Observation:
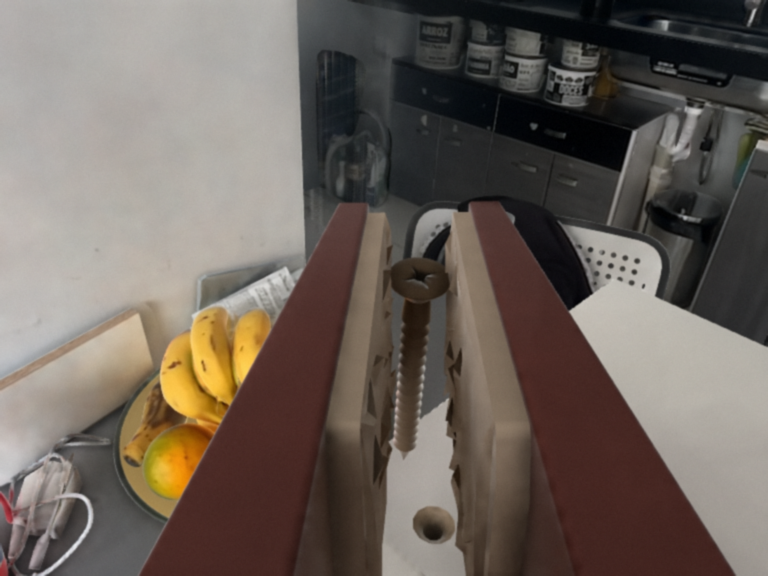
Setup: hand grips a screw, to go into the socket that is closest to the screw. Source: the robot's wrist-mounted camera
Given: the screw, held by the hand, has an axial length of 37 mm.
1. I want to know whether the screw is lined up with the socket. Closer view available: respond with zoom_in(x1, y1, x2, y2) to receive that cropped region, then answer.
zoom_in(160, 176, 560, 576)
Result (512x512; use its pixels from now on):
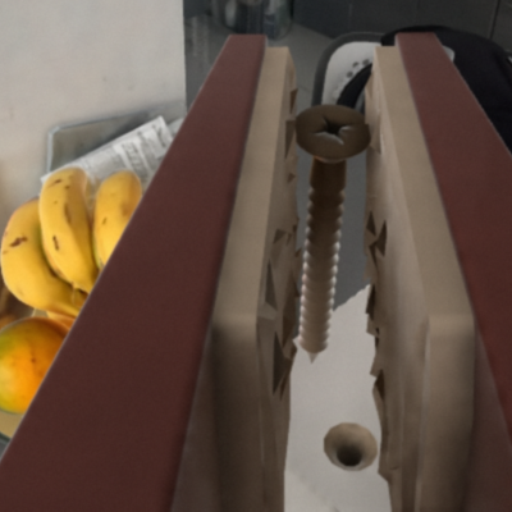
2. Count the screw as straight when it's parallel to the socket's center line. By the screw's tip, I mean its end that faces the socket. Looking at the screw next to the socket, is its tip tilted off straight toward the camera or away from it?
Its tip is tilted off away from the camera.
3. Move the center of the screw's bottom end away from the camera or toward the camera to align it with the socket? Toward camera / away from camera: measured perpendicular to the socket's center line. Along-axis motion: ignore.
Away
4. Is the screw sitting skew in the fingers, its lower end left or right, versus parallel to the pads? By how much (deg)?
Left, 4 deg
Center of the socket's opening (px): (350, 446)
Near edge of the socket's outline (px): (348, 467)
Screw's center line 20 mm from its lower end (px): (321, 252)
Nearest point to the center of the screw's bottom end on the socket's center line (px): (366, 340)
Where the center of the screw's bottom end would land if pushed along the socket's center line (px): (301, 470)
